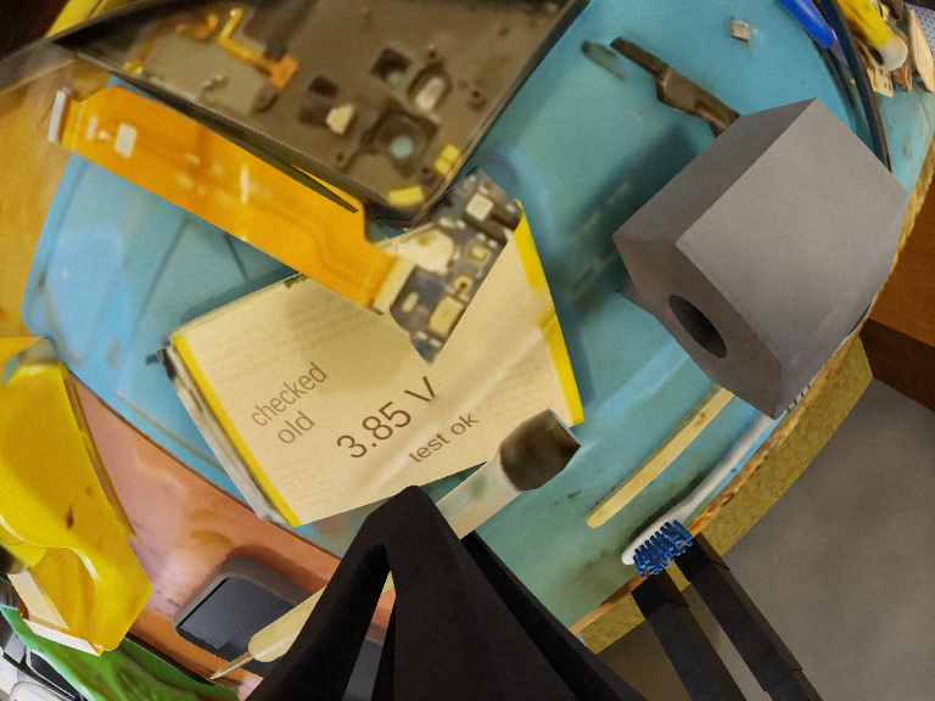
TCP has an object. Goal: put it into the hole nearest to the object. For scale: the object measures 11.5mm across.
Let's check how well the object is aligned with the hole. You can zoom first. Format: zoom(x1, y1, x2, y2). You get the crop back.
zoom(350, 250, 730, 630)
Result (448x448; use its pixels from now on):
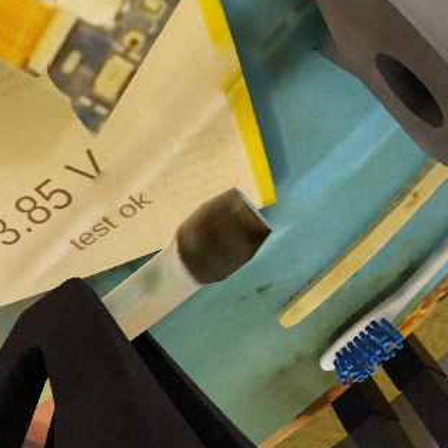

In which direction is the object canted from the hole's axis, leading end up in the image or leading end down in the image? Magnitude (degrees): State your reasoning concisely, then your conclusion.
Leading end at (253, 208)
20 mm back along its center line: (155, 289)
If it were straight, that would be at (155, 288)
The difference has a component of 0.6 px down in the image
At about 6.26 px/mm, that's 0.6 / 6.26 = 0.1 mm
Its tail end leans asin(0.1 / 20) = 0° that way
Answer: 0°

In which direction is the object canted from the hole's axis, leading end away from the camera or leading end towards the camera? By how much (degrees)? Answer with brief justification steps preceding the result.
Leading end at (253, 208)
20 mm back along its center line: (155, 289)
If it were straight, that would be at (155, 288)
The difference has a component of 0.4 px towards the camera
At about 2.02 px/mm, that's 0.4 / 2.02 = 0.2 mm
Its tail end leans asin(0.2 / 20) = 1° that way, so its leading end points away from the camera
Answer: 1° away

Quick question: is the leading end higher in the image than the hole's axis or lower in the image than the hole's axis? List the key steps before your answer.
Leading end at (253, 208), hole at (409, 91)
Gap along the axis ≈ 30.0 mm
Pushed straight in, it lands at (396, 75)
Its miss has a component of 19.6 px up in the image
Scale that way ≈ 6.45 px/mm
Offset = 19.6 / 6.45 = 3.0 mm
Answer: higher

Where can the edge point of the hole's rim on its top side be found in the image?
(375, 55)

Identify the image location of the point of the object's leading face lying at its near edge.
(251, 209)

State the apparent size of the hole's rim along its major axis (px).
97

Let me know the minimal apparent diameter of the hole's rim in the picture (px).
28

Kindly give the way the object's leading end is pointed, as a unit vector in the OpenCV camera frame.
[0.73, -0.67, -0.12]

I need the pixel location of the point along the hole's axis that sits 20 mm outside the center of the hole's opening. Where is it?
(316, 179)

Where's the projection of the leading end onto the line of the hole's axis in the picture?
(266, 223)
